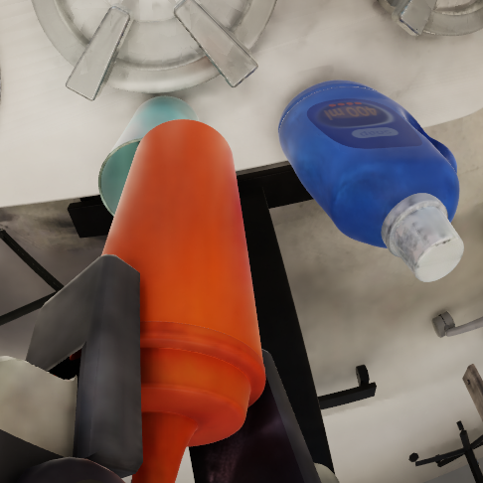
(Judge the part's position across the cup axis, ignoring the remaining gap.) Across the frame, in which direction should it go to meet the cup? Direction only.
left
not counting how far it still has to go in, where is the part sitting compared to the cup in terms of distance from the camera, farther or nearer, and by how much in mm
nearer, 24 mm
